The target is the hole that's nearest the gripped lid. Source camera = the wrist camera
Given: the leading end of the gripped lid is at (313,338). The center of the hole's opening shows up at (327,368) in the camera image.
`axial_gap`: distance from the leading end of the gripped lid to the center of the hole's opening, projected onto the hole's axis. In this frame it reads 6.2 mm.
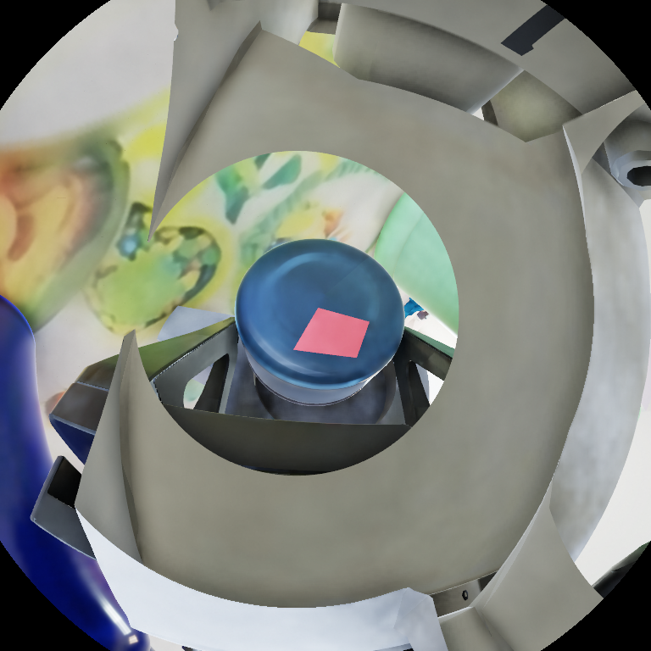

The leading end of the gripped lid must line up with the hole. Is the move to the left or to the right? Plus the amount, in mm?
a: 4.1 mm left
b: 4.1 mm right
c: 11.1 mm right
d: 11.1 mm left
c
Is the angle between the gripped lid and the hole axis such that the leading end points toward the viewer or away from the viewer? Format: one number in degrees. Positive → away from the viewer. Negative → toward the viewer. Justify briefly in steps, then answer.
If it were straight, the gripped lid would be seen about 35° from end-on
It's seen about 26° from end-on
Its rear end leans 35 - 26 = 9° toward the viewer, so its leading end points away from the viewer
=> 9
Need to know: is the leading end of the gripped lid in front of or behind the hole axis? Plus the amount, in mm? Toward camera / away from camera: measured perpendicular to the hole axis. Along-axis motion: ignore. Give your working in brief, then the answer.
Leading end at (313,338), hole at (327,368)
Gap along the axis ≈ 6.2 mm
Pushed straight in, it lands at (312,345)
Its miss has a component of 18.7 px away from the viewer
Scale that way ≈ 1.63 px/mm
Offset = 18.7 / 1.63 = 11.5 mm
=> 11.5 mm behind
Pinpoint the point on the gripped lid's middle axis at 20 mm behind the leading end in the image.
(318,319)
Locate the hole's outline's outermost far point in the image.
(341,314)
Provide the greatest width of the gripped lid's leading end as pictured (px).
135
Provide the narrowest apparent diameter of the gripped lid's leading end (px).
121
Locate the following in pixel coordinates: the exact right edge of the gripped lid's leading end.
(378,357)
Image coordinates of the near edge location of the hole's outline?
(309,438)
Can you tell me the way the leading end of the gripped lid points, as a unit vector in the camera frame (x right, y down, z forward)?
[-0.15, 0.47, 0.87]
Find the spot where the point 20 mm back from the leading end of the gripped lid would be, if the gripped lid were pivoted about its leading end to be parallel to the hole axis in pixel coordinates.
(319,314)
